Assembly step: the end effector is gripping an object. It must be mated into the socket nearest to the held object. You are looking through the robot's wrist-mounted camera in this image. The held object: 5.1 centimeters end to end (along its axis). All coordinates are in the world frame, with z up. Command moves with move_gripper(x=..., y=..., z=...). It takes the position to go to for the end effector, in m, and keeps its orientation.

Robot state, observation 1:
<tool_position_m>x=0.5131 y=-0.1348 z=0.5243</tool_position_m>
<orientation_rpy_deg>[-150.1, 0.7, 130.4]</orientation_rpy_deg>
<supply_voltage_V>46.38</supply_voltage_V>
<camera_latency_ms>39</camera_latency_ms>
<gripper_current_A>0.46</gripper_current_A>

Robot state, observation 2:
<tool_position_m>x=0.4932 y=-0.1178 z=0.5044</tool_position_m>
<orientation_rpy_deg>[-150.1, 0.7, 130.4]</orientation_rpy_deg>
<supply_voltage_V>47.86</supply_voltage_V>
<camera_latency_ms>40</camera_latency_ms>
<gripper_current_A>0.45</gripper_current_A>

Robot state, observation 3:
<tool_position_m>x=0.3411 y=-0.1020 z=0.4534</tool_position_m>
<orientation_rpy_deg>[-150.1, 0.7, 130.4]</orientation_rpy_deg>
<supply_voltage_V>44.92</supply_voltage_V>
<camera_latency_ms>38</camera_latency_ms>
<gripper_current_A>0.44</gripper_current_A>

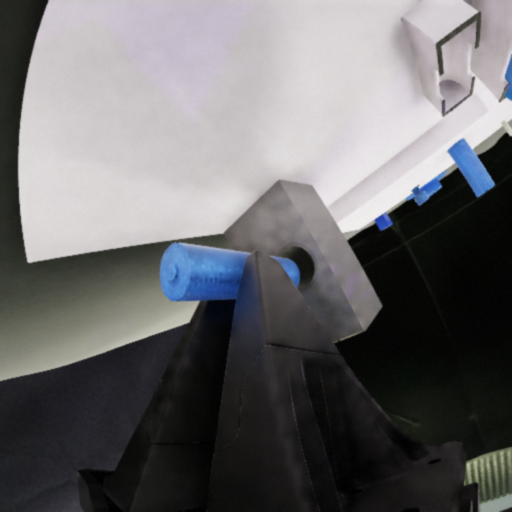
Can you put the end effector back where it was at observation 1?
move_gripper(x=0.5131, y=-0.1348, z=0.5243)
